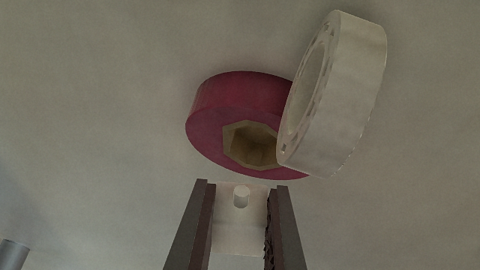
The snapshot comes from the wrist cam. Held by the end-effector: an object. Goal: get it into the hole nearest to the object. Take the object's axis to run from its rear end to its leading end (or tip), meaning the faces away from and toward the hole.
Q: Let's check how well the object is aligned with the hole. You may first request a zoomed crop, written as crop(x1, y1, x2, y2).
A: crop(150, 80, 340, 270)
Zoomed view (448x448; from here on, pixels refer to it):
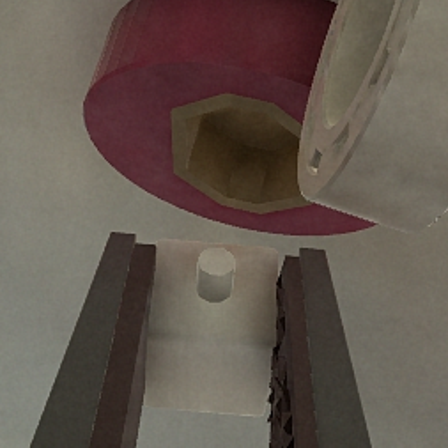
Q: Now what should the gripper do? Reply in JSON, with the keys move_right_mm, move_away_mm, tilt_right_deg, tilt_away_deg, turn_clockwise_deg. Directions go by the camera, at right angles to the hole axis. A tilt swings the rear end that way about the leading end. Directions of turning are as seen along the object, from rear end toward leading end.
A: {"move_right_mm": -0.1, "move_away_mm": 0.1, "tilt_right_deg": -8, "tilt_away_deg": 19, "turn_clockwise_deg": 0}
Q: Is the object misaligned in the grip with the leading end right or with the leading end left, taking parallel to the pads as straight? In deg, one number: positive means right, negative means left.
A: 0
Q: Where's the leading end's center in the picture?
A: [214, 279]
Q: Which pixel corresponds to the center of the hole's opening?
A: [244, 158]
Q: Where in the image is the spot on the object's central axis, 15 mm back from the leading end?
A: [207, 365]
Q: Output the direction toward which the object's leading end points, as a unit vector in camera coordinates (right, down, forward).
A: [0.06, -0.67, 0.74]
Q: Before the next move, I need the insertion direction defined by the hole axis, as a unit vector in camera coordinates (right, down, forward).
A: [0.24, -0.85, 0.48]
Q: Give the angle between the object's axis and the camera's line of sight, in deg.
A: 50 deg
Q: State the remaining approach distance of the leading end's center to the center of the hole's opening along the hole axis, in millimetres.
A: 20.4 mm
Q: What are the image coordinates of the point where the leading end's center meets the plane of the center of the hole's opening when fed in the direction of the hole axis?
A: [245, 158]
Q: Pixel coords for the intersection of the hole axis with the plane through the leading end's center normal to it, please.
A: [213, 279]
